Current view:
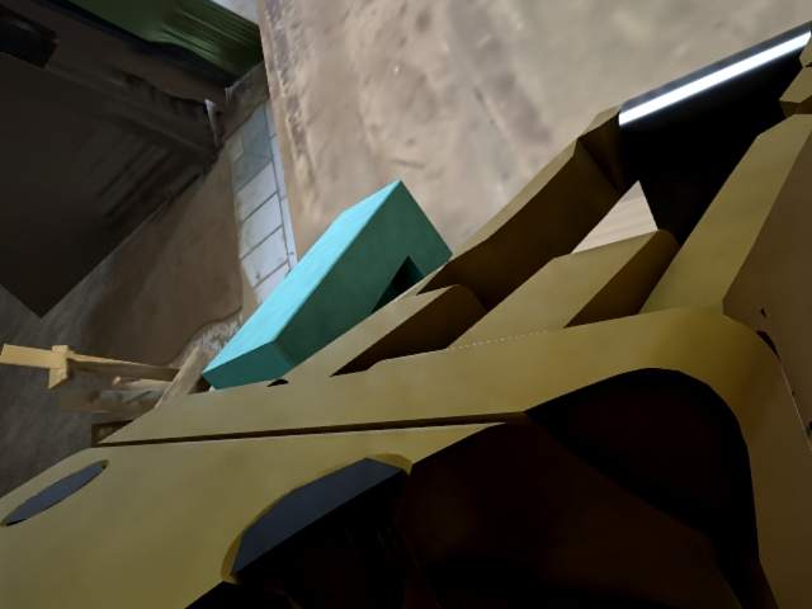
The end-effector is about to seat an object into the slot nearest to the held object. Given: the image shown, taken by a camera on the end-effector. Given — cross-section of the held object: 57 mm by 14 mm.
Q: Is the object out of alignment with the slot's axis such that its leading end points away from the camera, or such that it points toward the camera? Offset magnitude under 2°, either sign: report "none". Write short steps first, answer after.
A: Leading end at (426, 297)
10 mm back along its center line: (445, 292)
If it were straight, that would be at (447, 288)
The difference has a component of 2.3 px toward the camera
At about 1.38 px/mm, that's 2.3 / 1.38 = 1.7 mm
Its rear end leans asin(1.7 / 10) = 10° that way, so its leading end points away from the camera
=> away

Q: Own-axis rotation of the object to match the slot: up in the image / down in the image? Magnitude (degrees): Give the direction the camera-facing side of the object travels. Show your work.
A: Across its leading end, its midline runs from (419, 281) to (434, 313)
Matched to the slot, that would run from (417, 283) to (436, 311)
So it's rolled about 13° up in the image
=> down, 13°

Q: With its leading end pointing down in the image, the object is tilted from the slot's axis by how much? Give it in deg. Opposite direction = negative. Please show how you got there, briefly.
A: Leading end at (426, 297)
10 mm back along its center line: (445, 292)
If it were straight, that would be at (447, 288)
The difference has a component of 2.9 px down in the image
At about 2.65 px/mm, that's 2.9 / 2.65 = 1.1 mm
Its rear end leans asin(1.1 / 10) = 6° that way, so its leading end points up in the image
=> -6

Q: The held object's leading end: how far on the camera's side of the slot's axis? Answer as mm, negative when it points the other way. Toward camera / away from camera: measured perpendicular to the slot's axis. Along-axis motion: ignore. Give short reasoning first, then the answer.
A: Leading end at (426, 297), slot at (394, 308)
Gap along the axis ≈ 8.7 mm
Pushed straight in, it lands at (410, 305)
Its miss has a component of 15.9 px away from the camera
Scale that way ≈ 1.49 px/mm
Offset = 15.9 / 1.49 = 10.7 mm
=> -10.7
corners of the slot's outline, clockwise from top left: (408, 255), (428, 282), (378, 371), (353, 340)
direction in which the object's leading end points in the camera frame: [-0.69, 0.18, 0.70]
